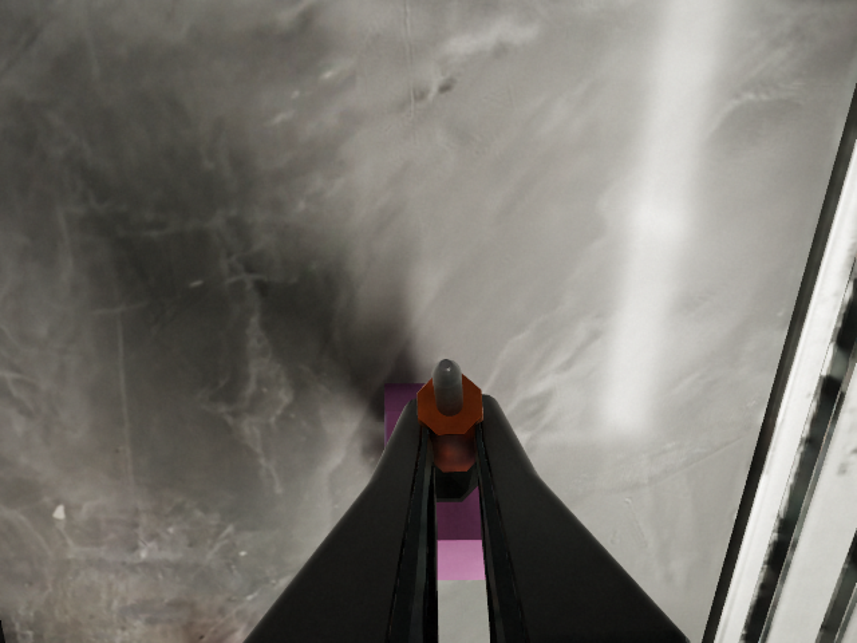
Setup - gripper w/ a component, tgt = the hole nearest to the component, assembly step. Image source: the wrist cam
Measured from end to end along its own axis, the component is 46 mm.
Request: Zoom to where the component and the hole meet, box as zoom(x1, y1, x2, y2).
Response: zoom(320, 330, 580, 590)
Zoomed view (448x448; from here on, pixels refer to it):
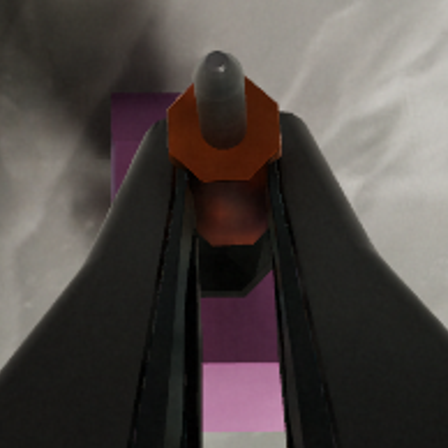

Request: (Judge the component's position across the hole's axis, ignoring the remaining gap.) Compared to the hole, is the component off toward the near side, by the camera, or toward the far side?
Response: Toward the near side, 2.4 mm.

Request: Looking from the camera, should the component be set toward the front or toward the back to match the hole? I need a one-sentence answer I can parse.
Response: It should be set toward the back.

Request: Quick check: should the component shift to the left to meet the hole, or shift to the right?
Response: It should shift to the left.

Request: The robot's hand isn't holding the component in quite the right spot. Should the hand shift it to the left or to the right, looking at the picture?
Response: It should shift it to the left.

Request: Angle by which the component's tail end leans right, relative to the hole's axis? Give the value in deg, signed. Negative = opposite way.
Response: -4.5

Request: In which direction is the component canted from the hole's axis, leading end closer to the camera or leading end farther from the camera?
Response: Farther

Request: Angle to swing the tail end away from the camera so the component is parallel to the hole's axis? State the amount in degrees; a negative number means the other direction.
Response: 8.3

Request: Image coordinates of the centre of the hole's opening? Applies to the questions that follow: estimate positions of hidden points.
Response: (218, 241)

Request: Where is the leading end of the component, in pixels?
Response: (230, 197)

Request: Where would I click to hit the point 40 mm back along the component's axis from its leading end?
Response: (219, 82)

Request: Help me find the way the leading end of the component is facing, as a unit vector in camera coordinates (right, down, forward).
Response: [0.06, 0.41, 0.91]

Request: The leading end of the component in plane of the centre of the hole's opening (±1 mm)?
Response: No

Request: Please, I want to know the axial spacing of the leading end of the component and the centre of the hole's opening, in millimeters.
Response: 20.2 mm

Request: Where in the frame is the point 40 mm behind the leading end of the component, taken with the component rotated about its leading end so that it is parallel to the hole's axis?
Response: (259, 36)

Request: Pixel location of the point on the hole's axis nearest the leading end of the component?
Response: (228, 179)

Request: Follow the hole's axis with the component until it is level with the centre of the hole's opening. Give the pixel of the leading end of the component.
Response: (219, 258)

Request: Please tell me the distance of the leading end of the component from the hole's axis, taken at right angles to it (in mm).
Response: 2.5 mm
